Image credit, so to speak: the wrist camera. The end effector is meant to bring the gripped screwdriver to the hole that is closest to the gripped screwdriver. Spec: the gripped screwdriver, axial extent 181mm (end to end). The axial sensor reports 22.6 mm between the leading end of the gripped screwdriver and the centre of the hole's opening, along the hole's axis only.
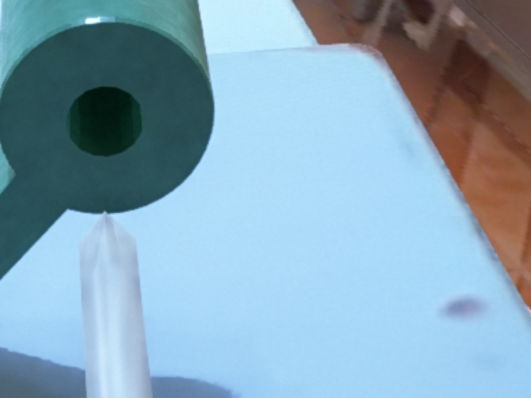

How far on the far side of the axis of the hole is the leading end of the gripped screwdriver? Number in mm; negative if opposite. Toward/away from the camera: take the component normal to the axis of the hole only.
-3.2
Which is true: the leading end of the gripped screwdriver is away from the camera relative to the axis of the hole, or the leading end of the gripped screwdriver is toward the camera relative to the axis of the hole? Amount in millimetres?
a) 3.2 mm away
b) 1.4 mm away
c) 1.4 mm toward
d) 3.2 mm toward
d
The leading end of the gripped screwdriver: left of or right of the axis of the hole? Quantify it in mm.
0.4 mm left
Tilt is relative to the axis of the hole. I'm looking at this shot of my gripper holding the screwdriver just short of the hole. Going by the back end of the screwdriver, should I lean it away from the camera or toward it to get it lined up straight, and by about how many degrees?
Away from the camera, 2°
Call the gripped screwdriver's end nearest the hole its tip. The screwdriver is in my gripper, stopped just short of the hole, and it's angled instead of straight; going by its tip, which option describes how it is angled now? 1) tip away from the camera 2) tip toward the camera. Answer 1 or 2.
1
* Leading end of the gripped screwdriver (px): (105, 215)
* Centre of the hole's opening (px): (104, 122)
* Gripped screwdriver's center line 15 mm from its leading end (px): (111, 307)
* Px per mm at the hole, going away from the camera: 9.0
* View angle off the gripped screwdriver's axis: 29°
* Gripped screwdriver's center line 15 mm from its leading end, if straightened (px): (109, 313)
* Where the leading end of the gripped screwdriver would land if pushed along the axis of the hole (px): (99, 93)
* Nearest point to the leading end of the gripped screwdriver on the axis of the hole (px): (111, 245)
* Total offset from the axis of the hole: 3.2 mm
